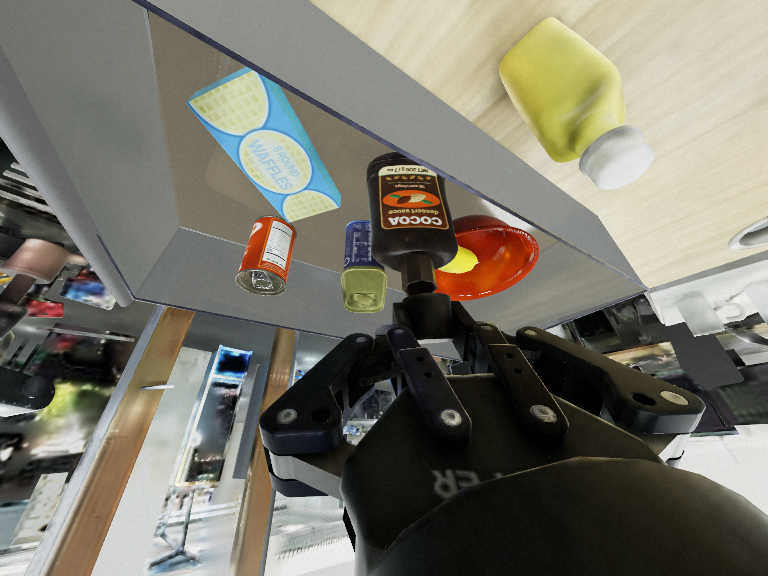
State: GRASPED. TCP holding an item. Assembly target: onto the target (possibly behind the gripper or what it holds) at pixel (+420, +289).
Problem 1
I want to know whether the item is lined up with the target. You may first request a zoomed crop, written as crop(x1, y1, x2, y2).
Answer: crop(330, 230, 480, 380)
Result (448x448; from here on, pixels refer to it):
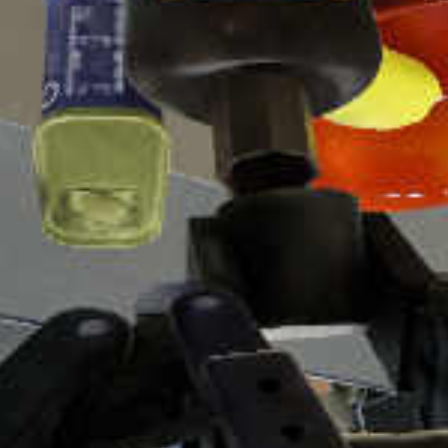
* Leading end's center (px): (286, 206)
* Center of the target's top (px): (269, 177)
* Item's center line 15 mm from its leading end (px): (292, 276)
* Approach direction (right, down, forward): [-0.03, -0.84, 0.54]
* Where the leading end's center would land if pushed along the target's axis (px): (276, 137)
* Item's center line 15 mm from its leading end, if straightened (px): (295, 270)
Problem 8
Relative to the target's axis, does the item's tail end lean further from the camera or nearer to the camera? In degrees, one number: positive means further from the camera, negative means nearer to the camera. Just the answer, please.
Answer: 16
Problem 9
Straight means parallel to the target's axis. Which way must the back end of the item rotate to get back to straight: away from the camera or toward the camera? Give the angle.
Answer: Toward the camera, 16°
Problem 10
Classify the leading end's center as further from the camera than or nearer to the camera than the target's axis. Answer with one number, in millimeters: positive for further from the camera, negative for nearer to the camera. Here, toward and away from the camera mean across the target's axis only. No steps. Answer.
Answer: -16.5
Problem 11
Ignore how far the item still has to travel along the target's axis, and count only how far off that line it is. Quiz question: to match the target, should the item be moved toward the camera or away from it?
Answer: Away from it
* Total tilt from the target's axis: 16°
